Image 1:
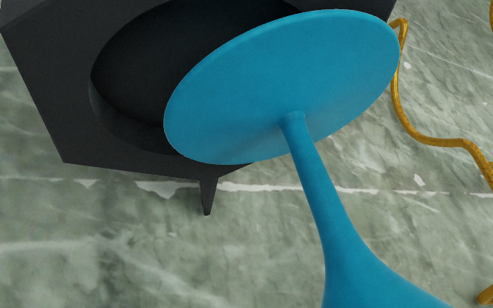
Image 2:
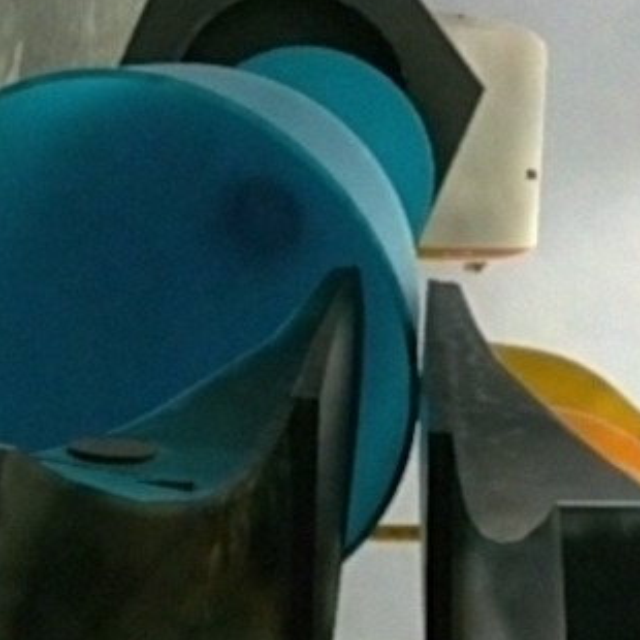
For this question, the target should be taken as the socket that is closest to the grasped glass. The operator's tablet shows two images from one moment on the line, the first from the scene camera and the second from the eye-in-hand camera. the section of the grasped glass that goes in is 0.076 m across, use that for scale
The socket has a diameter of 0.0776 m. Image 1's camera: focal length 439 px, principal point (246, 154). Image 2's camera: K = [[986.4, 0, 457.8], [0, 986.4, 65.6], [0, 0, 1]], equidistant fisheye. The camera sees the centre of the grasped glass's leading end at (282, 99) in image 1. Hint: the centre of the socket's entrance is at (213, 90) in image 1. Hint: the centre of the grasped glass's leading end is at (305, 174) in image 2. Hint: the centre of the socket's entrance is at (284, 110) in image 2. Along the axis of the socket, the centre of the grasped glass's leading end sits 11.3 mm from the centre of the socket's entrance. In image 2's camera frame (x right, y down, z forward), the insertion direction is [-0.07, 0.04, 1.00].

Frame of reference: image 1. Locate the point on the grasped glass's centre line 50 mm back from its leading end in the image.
(343, 249)

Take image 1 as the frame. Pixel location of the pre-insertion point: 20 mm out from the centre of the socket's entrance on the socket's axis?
(225, 139)

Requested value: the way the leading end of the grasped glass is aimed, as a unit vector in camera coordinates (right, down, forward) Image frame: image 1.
[-0.30, -0.86, 0.41]

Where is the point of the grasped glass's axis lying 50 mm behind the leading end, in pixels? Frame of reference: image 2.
(272, 208)

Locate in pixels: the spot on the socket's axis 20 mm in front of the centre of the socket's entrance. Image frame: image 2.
(276, 110)

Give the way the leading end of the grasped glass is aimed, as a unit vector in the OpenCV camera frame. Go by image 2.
[0.01, -0.06, 1.00]

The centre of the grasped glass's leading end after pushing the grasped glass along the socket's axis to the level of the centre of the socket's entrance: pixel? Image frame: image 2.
(308, 172)

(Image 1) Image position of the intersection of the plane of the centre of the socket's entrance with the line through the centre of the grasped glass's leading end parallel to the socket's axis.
(273, 73)

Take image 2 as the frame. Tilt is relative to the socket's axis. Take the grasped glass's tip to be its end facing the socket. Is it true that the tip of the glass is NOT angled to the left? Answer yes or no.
yes

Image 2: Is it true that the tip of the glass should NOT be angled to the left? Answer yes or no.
no

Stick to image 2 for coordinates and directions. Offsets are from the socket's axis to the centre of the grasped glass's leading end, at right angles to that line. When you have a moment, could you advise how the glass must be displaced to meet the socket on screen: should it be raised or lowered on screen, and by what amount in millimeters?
Raised, 19 mm

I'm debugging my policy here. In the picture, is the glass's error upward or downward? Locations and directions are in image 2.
Downward

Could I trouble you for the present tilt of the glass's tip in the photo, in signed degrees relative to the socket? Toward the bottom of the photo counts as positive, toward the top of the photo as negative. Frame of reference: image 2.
-6°

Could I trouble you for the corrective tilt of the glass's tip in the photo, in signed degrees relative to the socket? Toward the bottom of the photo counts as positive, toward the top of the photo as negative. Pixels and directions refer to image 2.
+6°

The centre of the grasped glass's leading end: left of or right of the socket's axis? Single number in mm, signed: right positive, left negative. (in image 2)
+8
